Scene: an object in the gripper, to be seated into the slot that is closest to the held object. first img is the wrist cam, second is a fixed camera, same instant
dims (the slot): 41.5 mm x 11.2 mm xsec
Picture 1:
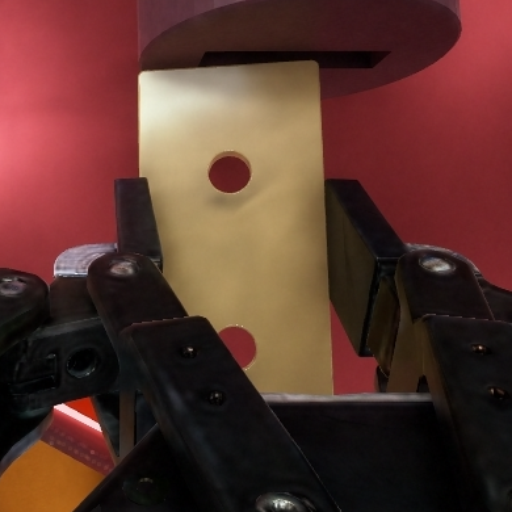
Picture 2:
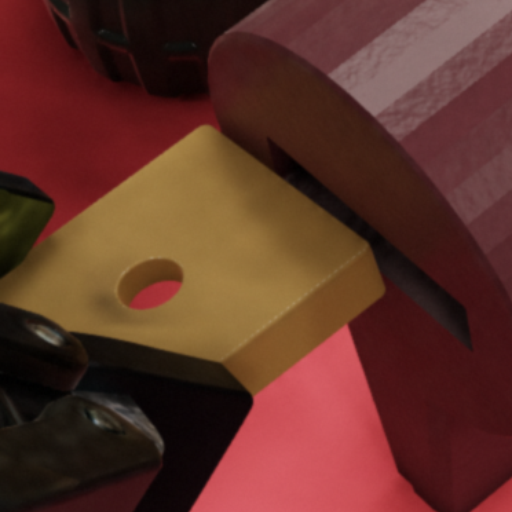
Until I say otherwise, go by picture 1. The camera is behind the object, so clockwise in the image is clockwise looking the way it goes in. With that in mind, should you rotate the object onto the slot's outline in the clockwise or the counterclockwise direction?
Rotate it in the clockwise direction.
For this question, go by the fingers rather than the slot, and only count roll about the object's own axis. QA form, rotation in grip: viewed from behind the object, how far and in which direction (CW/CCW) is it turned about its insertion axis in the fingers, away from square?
9.8° CCW
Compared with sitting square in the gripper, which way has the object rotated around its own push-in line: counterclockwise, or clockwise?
It has rotated counterclockwise, by 9.8 degrees.
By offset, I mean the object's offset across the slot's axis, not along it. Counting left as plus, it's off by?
14.7 mm
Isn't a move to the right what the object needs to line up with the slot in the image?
Yes
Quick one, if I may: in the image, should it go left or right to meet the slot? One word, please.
right
